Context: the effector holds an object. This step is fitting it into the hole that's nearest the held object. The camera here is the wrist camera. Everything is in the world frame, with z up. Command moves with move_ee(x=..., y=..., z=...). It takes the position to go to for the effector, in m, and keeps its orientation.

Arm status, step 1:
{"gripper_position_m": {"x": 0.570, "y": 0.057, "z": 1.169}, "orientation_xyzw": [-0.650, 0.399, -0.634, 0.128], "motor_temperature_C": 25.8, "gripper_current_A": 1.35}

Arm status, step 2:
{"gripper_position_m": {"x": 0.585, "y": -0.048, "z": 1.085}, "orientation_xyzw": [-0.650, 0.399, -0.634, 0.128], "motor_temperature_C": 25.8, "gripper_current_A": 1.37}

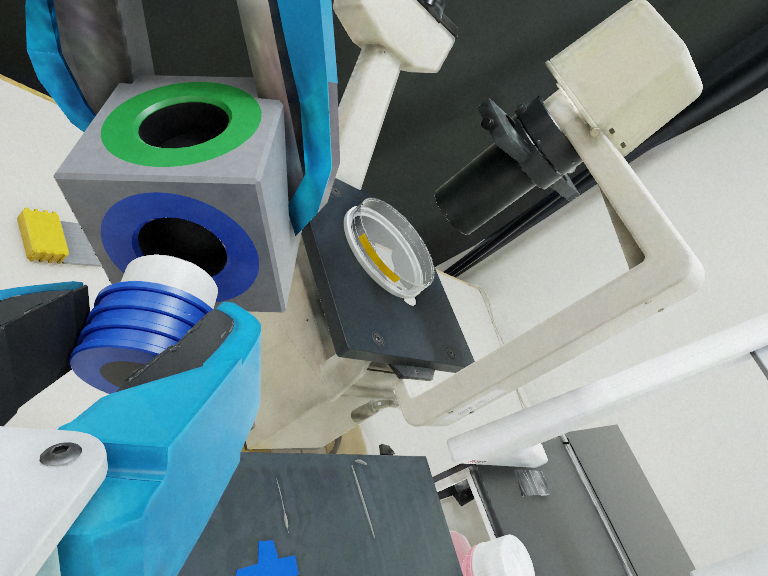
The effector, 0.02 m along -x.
move_ee(x=0.565, y=-0.048, z=1.085)
